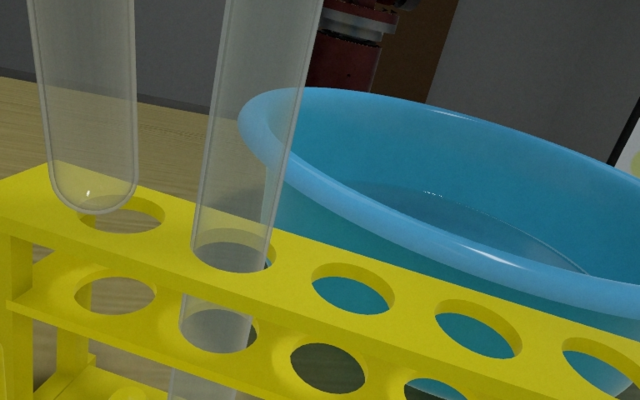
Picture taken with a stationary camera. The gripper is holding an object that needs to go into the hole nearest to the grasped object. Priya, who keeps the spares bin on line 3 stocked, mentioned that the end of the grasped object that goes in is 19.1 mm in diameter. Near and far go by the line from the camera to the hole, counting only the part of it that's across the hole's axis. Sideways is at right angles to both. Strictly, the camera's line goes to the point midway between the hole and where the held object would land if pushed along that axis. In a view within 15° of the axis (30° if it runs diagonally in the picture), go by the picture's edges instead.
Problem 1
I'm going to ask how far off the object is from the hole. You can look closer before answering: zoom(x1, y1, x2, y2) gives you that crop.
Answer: zoom(0, 20, 320, 340)
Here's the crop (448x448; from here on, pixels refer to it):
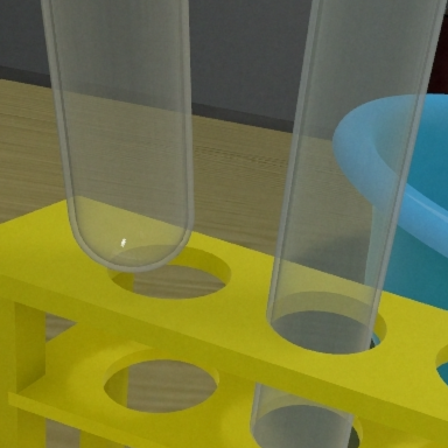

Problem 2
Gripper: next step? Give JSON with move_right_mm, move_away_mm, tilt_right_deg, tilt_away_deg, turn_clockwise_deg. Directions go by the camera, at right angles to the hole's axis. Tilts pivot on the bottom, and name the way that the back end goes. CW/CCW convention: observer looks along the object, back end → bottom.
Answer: {"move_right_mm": 5.7, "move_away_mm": 3.2, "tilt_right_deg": 6, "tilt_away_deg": 3, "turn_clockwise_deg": 0}
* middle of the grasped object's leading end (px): (137, 264)
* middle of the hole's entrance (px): (171, 270)
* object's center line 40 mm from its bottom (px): (120, 37)
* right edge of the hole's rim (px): (231, 273)
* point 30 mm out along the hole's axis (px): (183, 115)
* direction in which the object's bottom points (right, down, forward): [-0.15, 0.87, 0.47]
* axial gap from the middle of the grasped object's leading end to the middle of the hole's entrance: 2.4 mm
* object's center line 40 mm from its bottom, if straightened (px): (150, 38)
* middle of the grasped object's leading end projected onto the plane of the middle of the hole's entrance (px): (137, 276)
